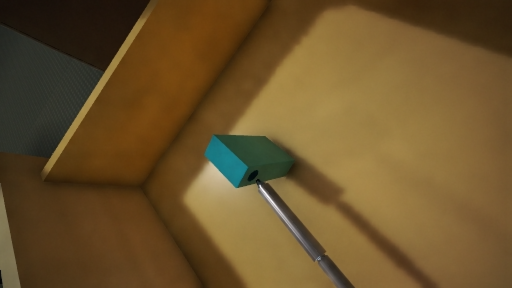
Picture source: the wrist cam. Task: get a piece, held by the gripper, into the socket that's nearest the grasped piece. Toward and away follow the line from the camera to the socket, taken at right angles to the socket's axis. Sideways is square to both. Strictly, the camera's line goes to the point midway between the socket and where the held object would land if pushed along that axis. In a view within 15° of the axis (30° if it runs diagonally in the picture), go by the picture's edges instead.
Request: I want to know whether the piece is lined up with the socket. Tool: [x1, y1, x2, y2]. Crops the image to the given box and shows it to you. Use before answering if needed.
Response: [220, 120, 320, 220]
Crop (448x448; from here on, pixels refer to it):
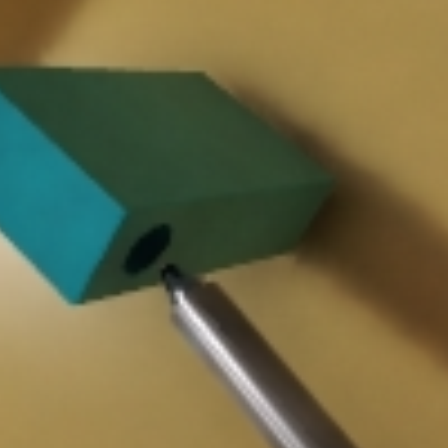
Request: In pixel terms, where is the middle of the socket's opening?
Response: x=147, y=250
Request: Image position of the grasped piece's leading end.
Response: x=164, y=266
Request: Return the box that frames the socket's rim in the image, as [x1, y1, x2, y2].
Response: [122, 224, 171, 275]
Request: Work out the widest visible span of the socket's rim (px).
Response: 65 px
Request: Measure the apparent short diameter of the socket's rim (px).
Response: 27 px
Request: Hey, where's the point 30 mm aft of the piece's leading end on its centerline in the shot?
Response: x=304, y=434
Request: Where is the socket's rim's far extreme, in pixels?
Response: x=157, y=259
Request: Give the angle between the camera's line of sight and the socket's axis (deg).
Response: 66°
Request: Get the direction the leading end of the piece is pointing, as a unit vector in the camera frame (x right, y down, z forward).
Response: [-0.58, -0.61, 0.54]
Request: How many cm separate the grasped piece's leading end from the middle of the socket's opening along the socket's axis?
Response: 0.34 cm
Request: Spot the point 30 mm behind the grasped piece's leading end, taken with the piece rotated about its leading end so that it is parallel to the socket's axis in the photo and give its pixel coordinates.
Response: x=324, y=418
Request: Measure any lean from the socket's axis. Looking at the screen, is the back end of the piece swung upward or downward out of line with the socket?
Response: downward
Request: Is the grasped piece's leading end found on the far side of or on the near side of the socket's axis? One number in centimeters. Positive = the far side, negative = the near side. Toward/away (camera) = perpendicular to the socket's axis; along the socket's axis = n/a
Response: 0.04
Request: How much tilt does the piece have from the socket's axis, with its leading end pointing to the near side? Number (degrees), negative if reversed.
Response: -3
